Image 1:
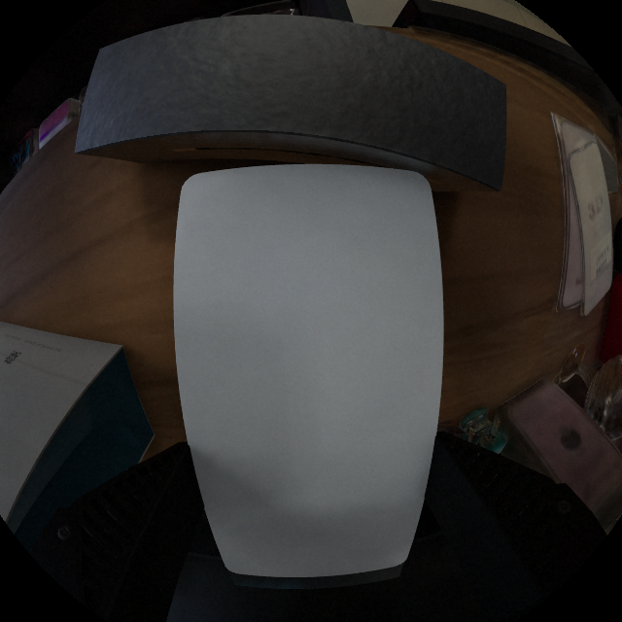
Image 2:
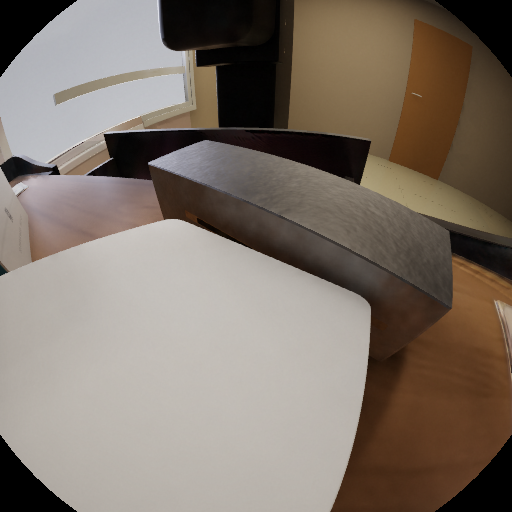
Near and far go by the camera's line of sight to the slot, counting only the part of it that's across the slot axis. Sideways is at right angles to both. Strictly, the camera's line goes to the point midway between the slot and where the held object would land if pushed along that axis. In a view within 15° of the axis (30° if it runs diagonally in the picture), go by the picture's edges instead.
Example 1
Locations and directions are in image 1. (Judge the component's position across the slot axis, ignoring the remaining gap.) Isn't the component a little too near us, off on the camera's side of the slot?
Yes
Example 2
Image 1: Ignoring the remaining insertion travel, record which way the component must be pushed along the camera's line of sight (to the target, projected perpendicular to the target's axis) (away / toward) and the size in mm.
Away, 7.4 mm
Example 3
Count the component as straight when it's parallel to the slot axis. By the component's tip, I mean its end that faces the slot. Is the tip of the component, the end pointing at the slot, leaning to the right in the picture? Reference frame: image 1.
No
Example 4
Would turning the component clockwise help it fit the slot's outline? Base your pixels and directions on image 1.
Yes.
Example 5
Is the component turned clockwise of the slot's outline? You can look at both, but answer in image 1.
No.
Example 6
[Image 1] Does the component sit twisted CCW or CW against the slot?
It sits twisted 2° CCW.
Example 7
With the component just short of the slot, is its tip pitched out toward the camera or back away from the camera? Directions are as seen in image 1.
Back away from the camera
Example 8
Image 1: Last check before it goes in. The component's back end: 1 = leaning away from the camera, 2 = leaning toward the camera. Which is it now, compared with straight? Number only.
2
